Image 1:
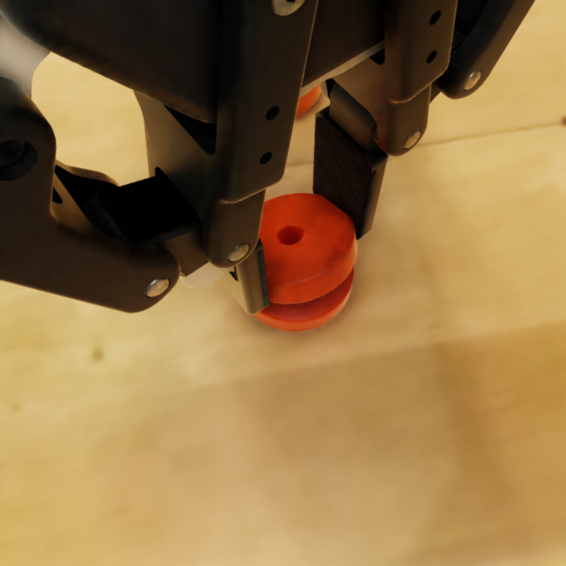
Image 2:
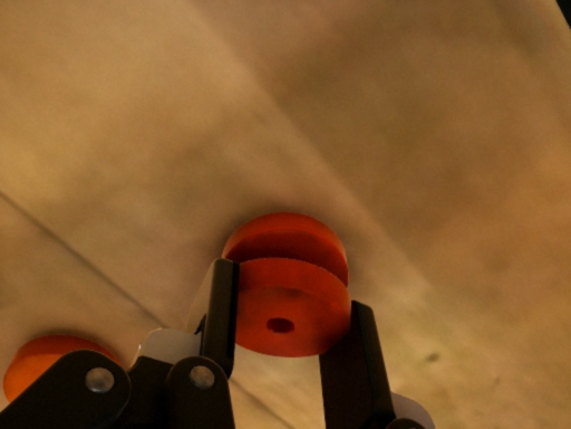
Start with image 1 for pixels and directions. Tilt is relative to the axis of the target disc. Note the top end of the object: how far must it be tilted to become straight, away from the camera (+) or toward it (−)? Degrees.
-13°
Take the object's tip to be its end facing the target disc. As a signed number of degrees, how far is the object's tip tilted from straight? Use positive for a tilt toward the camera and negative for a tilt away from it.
+13°
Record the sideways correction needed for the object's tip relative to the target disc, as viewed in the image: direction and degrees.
Left, 11°
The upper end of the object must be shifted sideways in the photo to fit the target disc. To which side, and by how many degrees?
Right, 11°
